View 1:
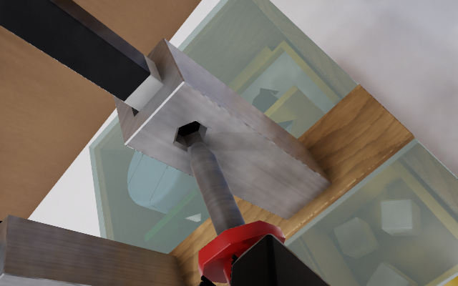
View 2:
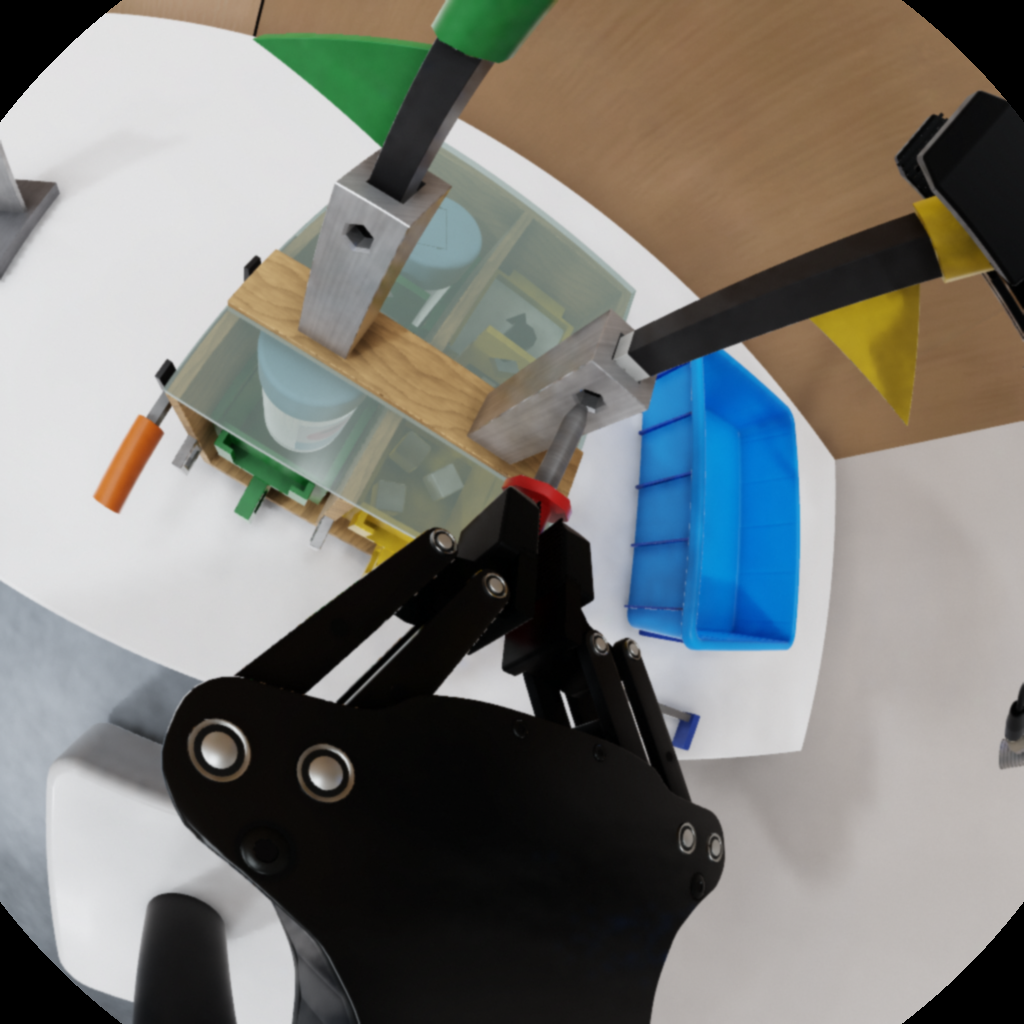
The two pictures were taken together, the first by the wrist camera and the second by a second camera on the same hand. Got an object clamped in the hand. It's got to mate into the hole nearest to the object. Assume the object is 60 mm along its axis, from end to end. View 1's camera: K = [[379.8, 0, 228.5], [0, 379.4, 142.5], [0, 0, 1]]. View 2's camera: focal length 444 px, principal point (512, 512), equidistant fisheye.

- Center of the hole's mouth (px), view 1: (192, 136)
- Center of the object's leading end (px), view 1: (196, 145)
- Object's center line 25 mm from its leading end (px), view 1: (234, 237)
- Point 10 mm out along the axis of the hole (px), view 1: (204, 165)
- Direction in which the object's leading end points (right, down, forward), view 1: [-0.34, -0.70, 0.63]
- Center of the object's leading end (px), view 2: (582, 406)
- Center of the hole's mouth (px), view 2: (589, 401)
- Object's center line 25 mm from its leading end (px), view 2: (543, 487)
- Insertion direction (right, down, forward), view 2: [0.36, -0.87, 0.33]
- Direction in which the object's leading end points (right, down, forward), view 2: [0.43, -0.85, 0.30]
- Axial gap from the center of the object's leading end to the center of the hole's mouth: 2 mm
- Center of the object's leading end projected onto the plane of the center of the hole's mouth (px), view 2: (584, 401)
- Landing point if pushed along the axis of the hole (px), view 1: (194, 140)

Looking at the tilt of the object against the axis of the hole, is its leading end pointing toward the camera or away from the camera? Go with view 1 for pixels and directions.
Toward

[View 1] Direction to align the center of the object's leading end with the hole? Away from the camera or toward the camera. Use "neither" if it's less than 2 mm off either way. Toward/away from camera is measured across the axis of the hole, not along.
neither

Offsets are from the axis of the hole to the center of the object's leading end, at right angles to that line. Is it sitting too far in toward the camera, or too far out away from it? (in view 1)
Too far out away from it

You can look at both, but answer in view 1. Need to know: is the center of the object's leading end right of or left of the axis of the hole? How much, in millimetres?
0 mm

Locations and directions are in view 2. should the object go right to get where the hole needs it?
yes

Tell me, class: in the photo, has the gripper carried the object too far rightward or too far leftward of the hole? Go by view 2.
It has carried it too far leftward.
